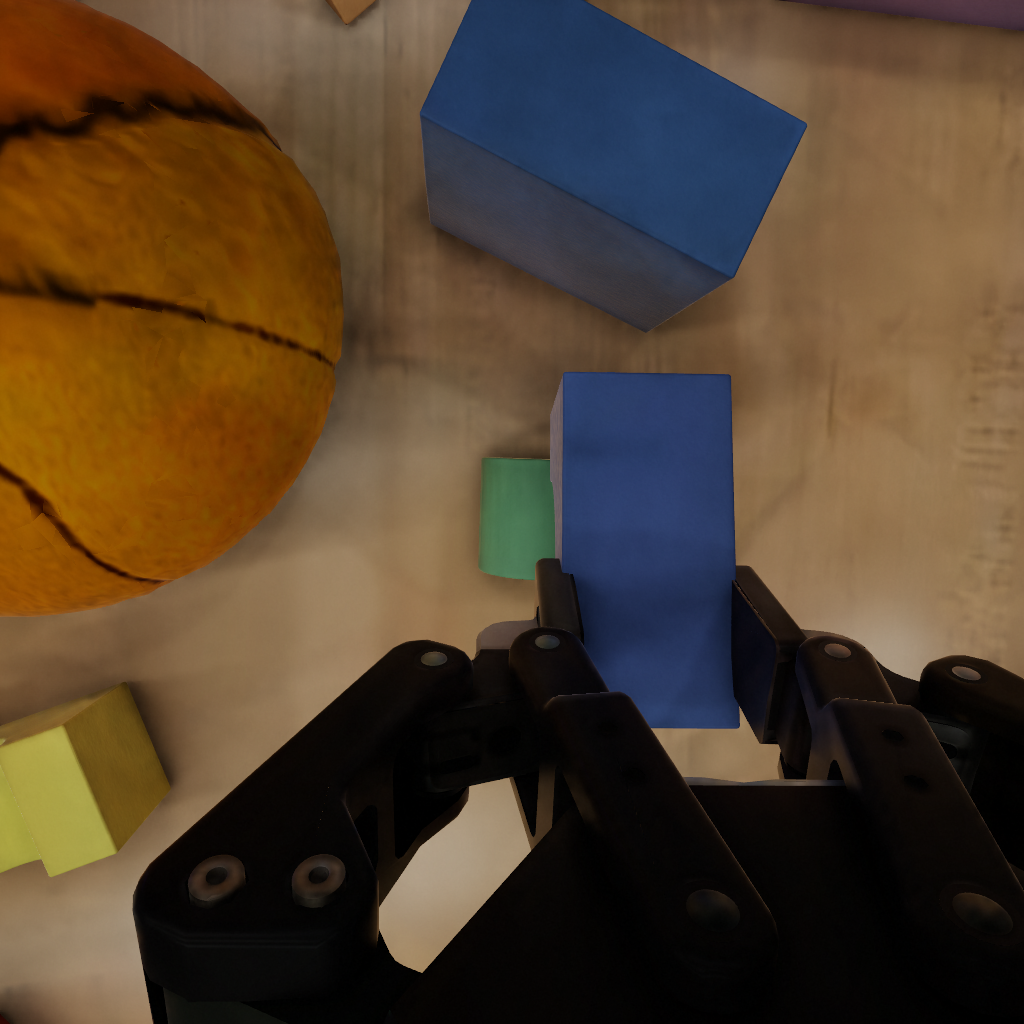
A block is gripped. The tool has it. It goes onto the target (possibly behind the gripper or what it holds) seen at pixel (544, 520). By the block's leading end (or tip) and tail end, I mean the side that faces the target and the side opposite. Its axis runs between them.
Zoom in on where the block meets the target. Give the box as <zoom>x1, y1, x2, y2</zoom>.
<zoom>400, 350, 840, 790</zoom>
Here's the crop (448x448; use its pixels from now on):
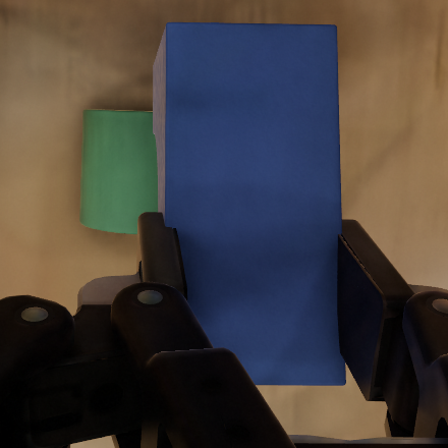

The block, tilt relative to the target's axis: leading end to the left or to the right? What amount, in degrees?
right, 3 deg

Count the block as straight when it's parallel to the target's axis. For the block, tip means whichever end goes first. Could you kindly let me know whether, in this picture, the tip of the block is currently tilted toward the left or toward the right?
The tip is tilted toward the right.

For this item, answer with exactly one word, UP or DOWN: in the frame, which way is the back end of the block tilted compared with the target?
UP

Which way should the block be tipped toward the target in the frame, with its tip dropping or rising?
rising

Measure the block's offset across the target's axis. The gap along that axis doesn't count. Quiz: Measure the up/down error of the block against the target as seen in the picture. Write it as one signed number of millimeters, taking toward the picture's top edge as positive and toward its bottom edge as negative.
-6.8 mm

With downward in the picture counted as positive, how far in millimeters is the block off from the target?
+6.8 mm

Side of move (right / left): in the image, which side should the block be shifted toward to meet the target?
Left

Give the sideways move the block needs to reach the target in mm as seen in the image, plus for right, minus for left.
-16.7 mm
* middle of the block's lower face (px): [223, 208]
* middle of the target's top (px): [147, 173]
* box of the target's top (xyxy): [125, 112, 169, 234]
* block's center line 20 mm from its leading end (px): [238, 204]
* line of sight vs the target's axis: 9 deg
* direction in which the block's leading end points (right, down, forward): [-0.03, 0.11, 0.99]

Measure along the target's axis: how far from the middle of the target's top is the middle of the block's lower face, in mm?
Hard to tell from nearly end-on: probably 14 to 37 mm. A side view would help.
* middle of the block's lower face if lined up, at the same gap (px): [158, 182]
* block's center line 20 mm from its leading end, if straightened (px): [242, 220]
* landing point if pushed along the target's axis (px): [204, 196]
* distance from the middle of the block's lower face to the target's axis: 18.0 mm
